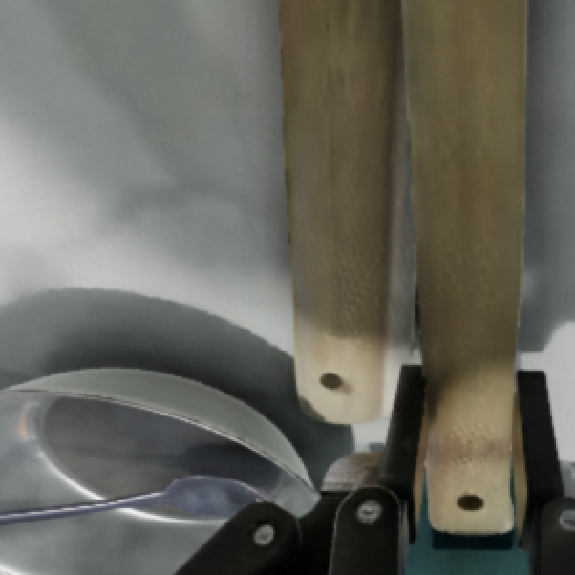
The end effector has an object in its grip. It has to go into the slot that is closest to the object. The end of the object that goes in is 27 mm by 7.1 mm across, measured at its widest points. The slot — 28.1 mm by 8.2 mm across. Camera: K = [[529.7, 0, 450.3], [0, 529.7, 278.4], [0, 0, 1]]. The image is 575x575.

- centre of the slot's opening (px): (472, 537)
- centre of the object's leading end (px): (472, 527)
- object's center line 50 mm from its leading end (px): (471, 425)
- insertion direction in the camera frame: [0.02, 0.80, 0.60]
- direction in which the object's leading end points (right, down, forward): [0.02, 0.83, 0.56]
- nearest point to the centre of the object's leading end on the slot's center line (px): (472, 532)
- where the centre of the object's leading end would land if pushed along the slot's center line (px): (472, 532)
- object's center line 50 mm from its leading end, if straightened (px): (472, 431)
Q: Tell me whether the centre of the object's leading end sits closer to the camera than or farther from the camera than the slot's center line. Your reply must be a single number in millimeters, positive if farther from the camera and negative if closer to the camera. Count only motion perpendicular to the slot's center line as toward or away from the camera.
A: 1.7
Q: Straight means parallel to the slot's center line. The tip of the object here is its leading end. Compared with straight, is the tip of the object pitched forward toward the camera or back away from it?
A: The tip is pitched forward toward the camera.
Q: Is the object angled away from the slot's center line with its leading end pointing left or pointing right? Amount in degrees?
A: right, 0.1 degrees
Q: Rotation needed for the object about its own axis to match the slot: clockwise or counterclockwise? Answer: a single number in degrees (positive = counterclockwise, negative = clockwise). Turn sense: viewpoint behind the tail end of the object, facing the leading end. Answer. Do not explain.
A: 1.6
